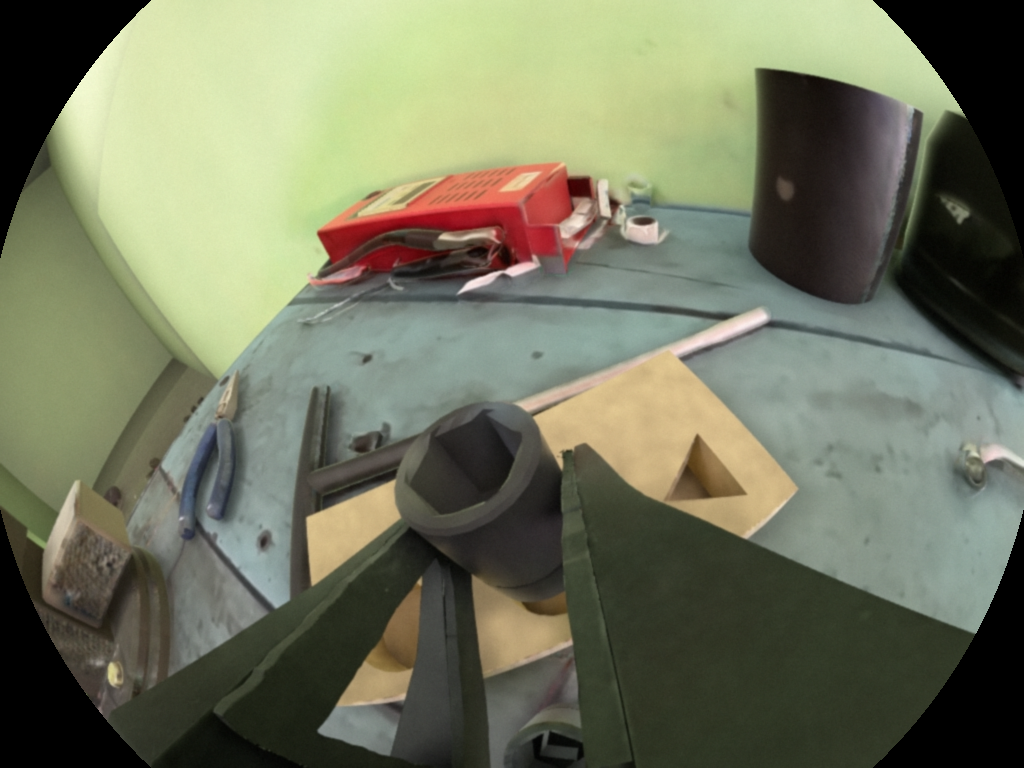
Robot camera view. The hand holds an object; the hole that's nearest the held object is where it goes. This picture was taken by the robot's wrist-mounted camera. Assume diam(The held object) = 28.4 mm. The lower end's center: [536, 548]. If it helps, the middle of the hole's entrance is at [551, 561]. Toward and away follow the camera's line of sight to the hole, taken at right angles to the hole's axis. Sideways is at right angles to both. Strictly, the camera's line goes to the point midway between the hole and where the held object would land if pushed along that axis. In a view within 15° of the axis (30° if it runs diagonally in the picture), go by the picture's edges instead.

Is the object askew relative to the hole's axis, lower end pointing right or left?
Right
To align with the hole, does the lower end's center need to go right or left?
Right
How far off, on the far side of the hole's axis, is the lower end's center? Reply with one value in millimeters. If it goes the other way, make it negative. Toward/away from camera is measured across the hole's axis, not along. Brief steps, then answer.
Lower end at [536, 548], hole at [551, 561]
Gap along the axis ≈ 22.2 mm
Pushed straight in, it lands at [549, 567]
Its miss has a component of 4.1 px to the near side
Scale that way ≈ 3.12 px/mm
Offset = 4.1 / 3.12 = 1.3 mm
Answer: -1.3
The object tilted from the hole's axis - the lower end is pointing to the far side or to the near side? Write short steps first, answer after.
If it were straight, the object would be seen about 19° from end-on
It's seen about 31° from end-on
Its back end leans 31 - 19 = 12° to the far side, so its lower end points to the near side
Answer: Near side
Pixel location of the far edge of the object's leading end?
[513, 509]
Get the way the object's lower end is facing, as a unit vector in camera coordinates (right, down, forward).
[0.39, 0.72, 0.58]
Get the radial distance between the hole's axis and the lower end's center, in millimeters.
2.1
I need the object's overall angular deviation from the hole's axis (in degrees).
13
